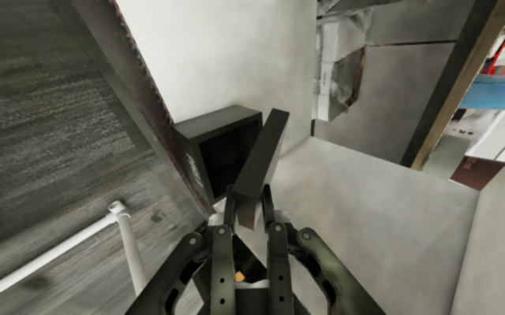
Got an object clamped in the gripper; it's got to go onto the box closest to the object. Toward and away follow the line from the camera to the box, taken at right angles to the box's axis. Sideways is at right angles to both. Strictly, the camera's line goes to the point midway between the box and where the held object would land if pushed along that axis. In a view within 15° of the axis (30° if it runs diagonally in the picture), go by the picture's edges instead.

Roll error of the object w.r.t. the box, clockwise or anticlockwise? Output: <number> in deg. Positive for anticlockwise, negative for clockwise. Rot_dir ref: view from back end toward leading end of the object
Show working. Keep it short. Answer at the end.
Across its leading end, its midline runs from [235, 211] to [268, 139]
Matched to the box, that would run from [235, 205] to [267, 146]
So it's rolled about 15° anticlockwise
So: 15
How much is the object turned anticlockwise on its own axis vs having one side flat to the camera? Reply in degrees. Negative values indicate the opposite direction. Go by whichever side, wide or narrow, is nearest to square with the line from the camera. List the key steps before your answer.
Across its leading end, its midline runs from [235, 211] to [268, 139]
Square to the camera, that would run from [239, 213] to [268, 129]
So it's rolled about 29° clockwise
So: -29
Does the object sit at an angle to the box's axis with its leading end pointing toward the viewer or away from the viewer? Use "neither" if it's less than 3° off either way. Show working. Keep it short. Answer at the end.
Leading end at [254, 170]
10 mm back along its center line: [262, 173]
If it were straight, that would be at [260, 174]
The difference has a component of 2.6 px away from the viewer
At about 0.55 px/mm, that's 2.6 / 0.55 = 4.7 mm
Its back end leans asin(4.7 / 10) = 28° that way, so its leading end points toward the viewer
So: toward
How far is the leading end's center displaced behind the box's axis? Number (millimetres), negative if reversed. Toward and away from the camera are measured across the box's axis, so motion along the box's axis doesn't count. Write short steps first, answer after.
Leading end at [254, 170], box at [236, 159]
Gap along the axis ≈ 39.5 mm
Pushed straight on, it lands at [234, 157]
Its miss has a component of 2.9 px toward the viewer
Scale that way ≈ 0.57 px/mm
Offset = 2.9 / 0.57 = 5.1 mm
So: -5.1
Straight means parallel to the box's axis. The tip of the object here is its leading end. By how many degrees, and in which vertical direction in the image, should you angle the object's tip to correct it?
14° up
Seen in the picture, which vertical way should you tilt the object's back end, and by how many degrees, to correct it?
Down, 14°
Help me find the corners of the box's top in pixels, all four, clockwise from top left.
[187, 138], [262, 111], [265, 172], [210, 207]
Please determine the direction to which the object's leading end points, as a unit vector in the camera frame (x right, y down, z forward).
[-0.93, -0.30, 0.20]
